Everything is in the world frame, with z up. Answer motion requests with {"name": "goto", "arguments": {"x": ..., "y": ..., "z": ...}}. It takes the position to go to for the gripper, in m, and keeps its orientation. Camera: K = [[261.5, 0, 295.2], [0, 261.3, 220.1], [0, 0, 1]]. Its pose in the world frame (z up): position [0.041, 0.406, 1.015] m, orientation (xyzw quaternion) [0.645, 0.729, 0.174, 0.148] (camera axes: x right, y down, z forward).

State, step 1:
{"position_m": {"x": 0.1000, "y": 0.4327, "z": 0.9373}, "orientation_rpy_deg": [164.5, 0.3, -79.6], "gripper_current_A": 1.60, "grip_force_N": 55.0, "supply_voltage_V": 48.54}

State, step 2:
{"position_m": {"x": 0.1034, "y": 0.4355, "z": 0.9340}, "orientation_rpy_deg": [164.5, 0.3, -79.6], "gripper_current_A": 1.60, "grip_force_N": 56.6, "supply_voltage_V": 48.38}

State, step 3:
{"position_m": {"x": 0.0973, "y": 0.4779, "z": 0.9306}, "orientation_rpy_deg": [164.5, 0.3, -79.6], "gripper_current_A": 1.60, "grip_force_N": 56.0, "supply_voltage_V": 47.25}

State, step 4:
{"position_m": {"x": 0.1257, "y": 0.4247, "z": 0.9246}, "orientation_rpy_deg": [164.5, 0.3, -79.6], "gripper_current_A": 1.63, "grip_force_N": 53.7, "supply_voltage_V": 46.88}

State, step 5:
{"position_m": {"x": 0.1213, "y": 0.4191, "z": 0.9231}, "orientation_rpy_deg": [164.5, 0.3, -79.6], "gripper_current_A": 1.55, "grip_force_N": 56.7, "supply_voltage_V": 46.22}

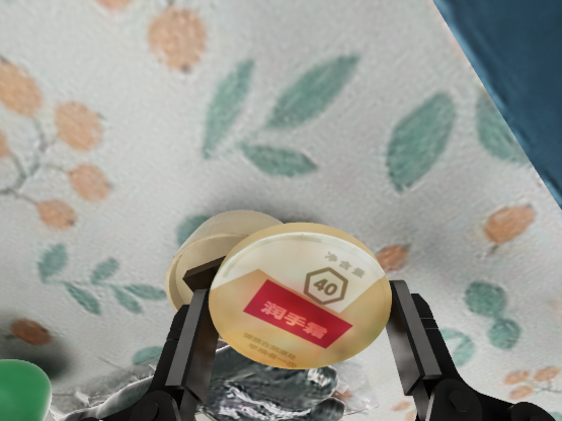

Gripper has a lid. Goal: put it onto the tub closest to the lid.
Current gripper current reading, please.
1.55 A

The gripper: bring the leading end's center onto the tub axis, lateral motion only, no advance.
{"name": "goto", "arguments": {"x": 0.1306, "y": 0.3908, "z": 0.9231}}

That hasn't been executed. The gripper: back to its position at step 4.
{"name": "goto", "arguments": {"x": 0.1257, "y": 0.4247, "z": 0.9246}}
